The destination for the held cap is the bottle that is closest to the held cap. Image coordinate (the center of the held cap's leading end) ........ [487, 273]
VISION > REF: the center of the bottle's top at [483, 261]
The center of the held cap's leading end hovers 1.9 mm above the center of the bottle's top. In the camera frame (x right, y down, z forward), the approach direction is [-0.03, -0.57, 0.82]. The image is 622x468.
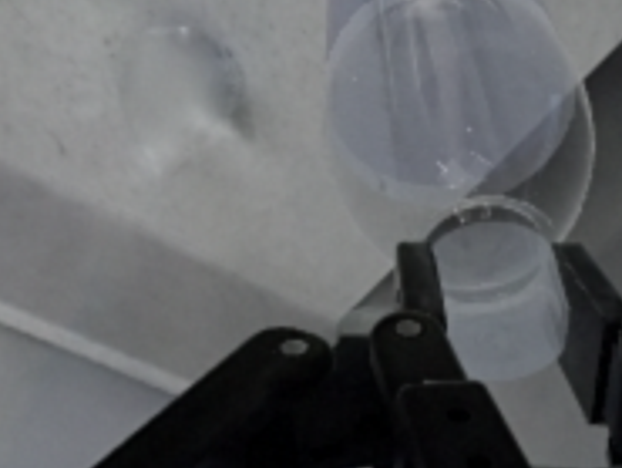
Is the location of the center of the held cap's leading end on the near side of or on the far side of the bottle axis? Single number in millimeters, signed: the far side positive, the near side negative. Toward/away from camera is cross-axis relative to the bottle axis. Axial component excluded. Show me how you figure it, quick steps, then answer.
Leading end at [487, 273], bottle at [483, 261]
Gap along the axis ≈ 1.9 mm
Pushed straight on, it lands at [486, 267]
Its miss has a component of 5.8 px to the far side
Scale that way ≈ 3.37 px/mm
Offset = 5.8 / 3.37 = 1.7 mm
Answer: 1.7

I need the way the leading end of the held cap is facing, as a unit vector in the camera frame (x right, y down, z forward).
[-0.01, -0.59, 0.81]

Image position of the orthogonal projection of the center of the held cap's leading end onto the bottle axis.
[485, 267]

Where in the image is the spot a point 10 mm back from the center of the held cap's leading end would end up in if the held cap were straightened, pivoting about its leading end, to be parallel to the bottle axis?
[494, 306]
